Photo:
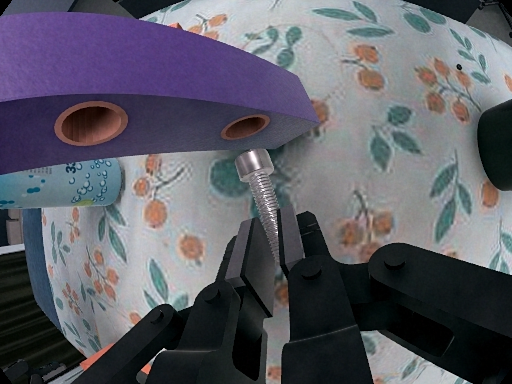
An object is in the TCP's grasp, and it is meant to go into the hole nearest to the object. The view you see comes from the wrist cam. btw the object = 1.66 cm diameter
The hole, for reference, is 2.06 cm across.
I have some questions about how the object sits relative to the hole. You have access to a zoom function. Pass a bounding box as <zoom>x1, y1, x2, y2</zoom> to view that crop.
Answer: <zoom>160, 90, 340, 270</zoom>
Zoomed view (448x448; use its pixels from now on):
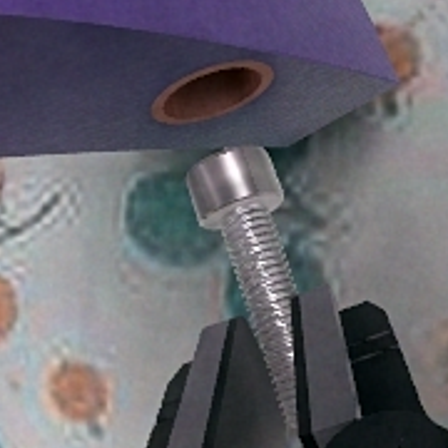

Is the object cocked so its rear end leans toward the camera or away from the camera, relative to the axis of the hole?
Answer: toward

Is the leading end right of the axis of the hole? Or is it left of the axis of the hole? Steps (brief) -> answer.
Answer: Leading end at [226, 164], hole at [212, 94]
Gap along the axis ≈ 14.4 mm
Pushed straight in, it lands at [203, 99]
Its miss has a component of 11.0 px left
Scale that way ≈ 5.04 px/mm
Offset = 11.0 / 5.04 = 2.2 mm
Answer: left
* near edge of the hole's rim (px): [206, 73]
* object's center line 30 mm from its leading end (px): [277, 313]
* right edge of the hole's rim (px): [262, 77]
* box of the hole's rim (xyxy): [162, 67, 262, 118]
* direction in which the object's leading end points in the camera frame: [-0.31, -0.93, 0.21]
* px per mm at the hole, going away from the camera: 1.9
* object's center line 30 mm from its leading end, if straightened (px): [277, 313]
